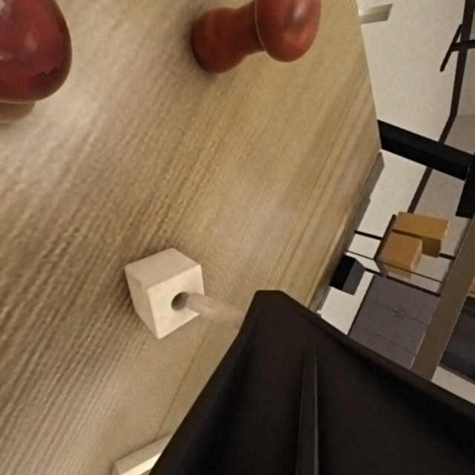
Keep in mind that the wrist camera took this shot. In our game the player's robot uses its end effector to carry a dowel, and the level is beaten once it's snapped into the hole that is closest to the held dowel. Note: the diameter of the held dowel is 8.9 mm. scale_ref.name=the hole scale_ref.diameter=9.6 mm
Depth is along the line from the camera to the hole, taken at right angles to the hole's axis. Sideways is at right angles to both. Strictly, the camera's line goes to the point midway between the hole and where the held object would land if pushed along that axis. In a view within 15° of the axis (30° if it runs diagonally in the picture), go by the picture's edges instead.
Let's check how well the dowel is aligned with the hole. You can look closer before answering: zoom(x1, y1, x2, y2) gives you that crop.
zoom(160, 260, 270, 370)
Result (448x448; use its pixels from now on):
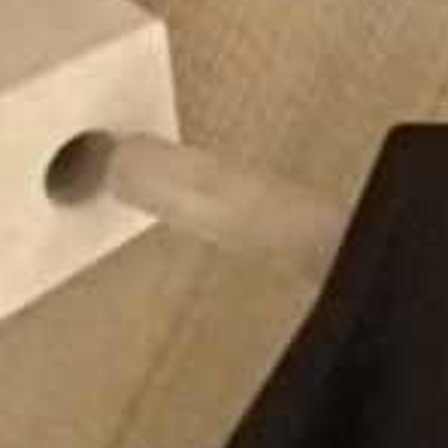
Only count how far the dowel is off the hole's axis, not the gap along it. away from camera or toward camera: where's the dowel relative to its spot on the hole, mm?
away from camera, 4 mm
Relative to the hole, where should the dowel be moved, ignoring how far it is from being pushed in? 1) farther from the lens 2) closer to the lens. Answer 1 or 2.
2
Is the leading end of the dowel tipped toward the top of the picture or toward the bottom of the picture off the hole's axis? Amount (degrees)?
13° down
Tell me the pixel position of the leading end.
(132, 166)
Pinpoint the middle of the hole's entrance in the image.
(85, 170)
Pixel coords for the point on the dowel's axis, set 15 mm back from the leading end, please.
(221, 200)
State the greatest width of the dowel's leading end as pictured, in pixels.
75
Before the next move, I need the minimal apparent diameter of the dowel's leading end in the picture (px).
49
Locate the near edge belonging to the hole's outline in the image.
(61, 151)
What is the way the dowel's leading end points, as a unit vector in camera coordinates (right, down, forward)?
[-0.79, -0.10, 0.60]
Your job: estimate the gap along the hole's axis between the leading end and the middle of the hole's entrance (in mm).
1
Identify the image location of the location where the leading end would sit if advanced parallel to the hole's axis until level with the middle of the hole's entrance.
(125, 161)
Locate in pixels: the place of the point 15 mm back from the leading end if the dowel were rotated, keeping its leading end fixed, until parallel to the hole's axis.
(206, 228)
